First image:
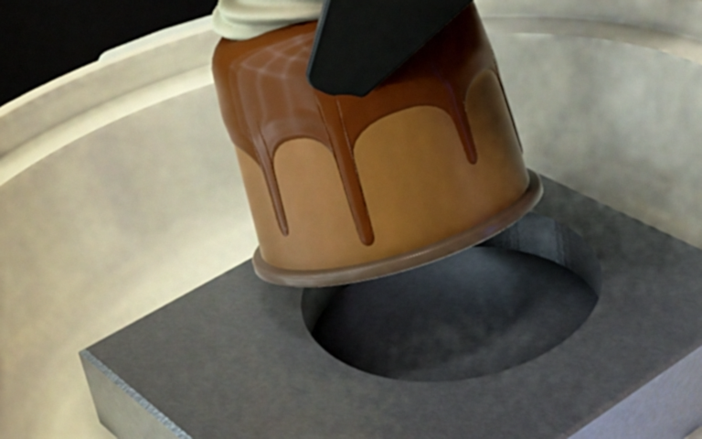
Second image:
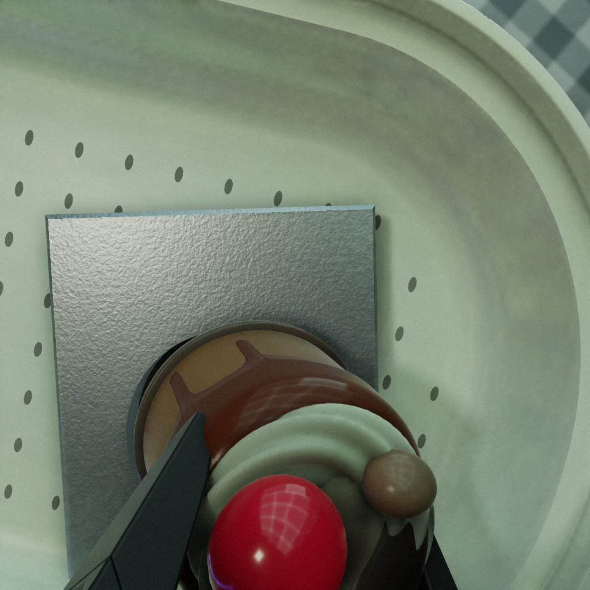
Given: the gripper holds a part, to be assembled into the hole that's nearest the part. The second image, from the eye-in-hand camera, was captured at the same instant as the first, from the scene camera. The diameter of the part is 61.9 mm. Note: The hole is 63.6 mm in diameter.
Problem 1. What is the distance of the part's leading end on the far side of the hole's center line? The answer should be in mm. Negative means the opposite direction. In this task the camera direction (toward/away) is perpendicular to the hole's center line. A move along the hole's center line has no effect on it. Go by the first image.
+2.3

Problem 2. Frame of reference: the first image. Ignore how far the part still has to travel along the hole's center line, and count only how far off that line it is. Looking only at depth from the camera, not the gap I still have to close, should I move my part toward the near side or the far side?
Toward the near side.

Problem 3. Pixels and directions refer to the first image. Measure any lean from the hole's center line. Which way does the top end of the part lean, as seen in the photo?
Left

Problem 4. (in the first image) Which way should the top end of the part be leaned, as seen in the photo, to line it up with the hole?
Right

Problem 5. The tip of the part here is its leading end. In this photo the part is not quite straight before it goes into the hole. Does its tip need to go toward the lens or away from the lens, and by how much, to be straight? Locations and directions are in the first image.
Away from the lens, 17°

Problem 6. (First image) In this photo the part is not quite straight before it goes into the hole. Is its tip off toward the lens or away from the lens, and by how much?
Toward the lens, 17°
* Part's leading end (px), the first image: (398, 230)
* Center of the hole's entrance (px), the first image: (449, 285)
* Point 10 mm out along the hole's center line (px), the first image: (444, 246)
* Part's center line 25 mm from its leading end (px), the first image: (364, 117)
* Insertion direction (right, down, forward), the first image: [0.15, 0.83, 0.53]
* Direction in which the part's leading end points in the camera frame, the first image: [0.29, 0.92, 0.25]
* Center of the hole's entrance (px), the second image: (232, 435)
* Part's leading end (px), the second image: (251, 430)
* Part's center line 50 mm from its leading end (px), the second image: (314, 523)
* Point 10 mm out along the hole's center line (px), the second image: (228, 447)
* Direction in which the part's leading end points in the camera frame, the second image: [-0.31, -0.13, 0.94]
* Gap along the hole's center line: 14.1 mm
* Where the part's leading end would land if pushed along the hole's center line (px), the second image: (255, 415)
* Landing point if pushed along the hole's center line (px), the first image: (407, 285)

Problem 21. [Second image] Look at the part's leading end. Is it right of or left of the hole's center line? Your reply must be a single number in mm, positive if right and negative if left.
+4.8

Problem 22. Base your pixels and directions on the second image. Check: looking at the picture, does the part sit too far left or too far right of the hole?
Too far right
